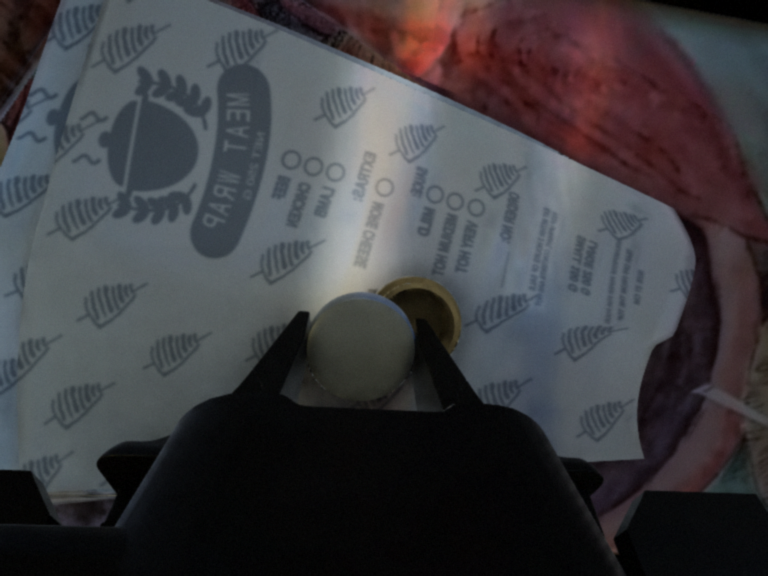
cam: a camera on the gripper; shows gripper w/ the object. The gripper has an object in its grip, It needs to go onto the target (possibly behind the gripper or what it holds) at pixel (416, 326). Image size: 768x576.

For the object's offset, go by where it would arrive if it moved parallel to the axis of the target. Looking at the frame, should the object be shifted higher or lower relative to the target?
Higher
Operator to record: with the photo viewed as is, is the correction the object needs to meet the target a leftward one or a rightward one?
Rightward
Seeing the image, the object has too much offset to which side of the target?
The left
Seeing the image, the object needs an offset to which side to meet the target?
The right
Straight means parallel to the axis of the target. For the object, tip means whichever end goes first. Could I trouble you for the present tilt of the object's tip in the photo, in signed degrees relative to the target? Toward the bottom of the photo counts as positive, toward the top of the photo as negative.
-11°
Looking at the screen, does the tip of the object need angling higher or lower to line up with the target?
Lower
